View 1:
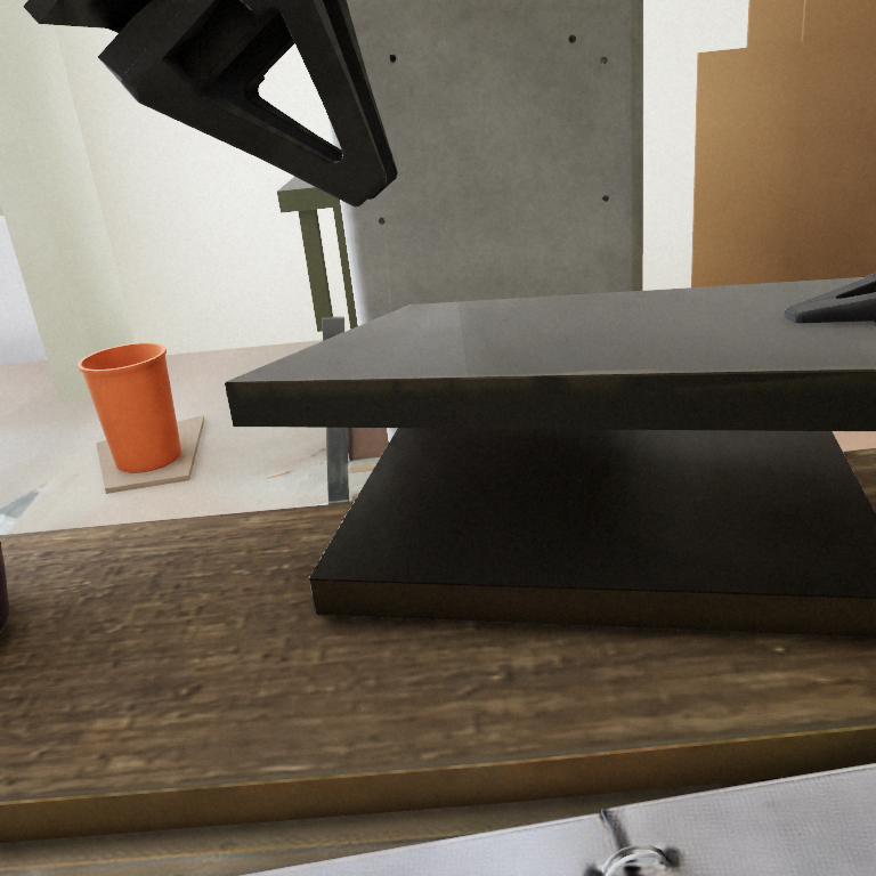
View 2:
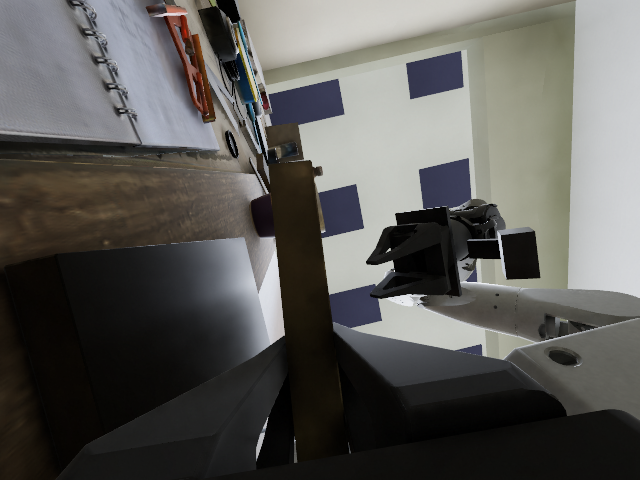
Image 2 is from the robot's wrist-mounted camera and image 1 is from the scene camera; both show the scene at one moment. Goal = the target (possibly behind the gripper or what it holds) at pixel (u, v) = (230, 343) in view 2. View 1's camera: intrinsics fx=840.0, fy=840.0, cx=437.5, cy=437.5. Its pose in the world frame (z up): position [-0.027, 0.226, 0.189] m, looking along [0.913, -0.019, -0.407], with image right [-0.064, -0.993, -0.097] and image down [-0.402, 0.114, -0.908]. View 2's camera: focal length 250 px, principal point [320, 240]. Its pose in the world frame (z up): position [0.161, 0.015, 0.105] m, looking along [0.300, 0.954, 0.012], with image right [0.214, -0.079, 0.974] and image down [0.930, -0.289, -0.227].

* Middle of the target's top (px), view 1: [597, 483]
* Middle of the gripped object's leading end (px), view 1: [570, 367]
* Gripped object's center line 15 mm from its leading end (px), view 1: [567, 328]
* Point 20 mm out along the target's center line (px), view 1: [596, 436]
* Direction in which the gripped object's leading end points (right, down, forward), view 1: [0.12, 0.95, 0.29]
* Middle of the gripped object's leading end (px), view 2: [300, 327]
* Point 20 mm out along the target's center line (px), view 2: [259, 336]
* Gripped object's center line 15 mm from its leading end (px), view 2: [321, 324]
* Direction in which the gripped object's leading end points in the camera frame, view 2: [-0.99, 0.12, -0.07]
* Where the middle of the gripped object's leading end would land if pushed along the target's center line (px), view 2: [236, 343]
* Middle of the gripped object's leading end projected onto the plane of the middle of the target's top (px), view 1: [573, 478]
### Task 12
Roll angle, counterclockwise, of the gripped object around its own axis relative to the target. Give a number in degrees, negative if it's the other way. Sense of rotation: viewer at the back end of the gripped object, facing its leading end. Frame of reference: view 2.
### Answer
-11
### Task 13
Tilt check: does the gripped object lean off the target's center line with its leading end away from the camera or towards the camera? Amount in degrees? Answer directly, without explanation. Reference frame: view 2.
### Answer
Towards, 5 degrees
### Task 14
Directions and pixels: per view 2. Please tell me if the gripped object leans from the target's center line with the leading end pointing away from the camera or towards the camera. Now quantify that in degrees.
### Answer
Towards, 5 degrees
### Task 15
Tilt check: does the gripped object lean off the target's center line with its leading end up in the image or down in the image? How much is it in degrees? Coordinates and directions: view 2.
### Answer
Up, 5 degrees
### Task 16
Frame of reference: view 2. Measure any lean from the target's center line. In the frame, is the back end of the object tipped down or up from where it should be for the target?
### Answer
down
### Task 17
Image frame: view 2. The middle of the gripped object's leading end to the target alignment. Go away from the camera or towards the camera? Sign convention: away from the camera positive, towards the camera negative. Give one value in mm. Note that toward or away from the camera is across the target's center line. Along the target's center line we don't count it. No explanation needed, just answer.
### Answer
-10
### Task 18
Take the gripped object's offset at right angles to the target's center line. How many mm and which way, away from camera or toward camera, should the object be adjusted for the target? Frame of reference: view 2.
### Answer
10 mm toward the camera.
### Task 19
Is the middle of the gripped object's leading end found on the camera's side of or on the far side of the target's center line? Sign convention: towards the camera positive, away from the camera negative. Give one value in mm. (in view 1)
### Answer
-5
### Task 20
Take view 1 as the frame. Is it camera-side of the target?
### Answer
No.
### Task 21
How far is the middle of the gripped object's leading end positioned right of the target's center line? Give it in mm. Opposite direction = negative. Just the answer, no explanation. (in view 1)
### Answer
-9
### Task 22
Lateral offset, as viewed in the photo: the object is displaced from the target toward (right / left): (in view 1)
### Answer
Left
